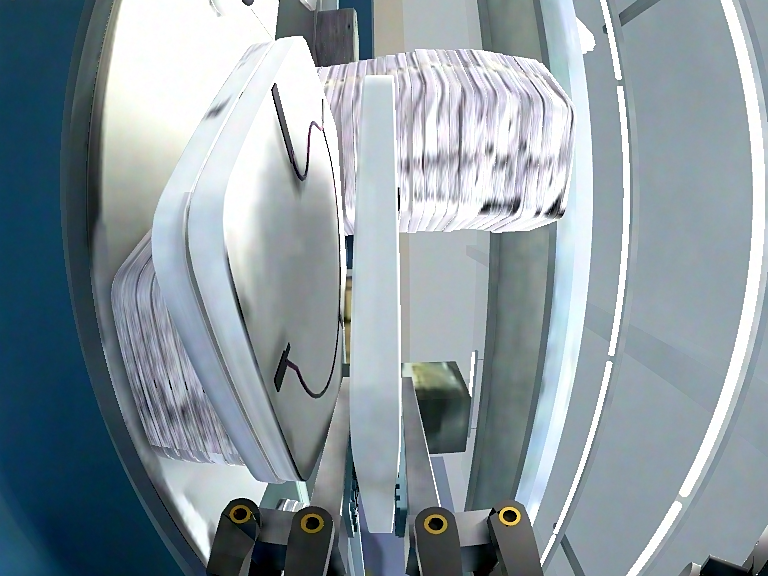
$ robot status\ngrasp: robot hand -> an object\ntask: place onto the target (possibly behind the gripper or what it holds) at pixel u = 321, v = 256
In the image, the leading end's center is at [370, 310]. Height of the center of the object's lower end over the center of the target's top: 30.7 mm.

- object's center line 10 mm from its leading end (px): [386, 310]
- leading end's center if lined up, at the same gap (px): [369, 255]
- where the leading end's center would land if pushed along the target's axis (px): [321, 310]

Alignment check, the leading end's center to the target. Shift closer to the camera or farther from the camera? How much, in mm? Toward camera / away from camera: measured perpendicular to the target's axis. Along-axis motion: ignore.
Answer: Unclear from this view: somewhere between 1.0 mm closer and 13.0 mm farther. A closer look or another angle would help.

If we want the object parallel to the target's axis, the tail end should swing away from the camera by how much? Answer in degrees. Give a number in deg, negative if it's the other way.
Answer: -0.7

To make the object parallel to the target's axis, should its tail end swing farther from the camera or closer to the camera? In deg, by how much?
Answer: 0.7° closer

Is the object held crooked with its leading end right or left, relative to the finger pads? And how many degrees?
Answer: 89.9° left

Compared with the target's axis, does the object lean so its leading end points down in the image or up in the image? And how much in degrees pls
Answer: 0.9° up
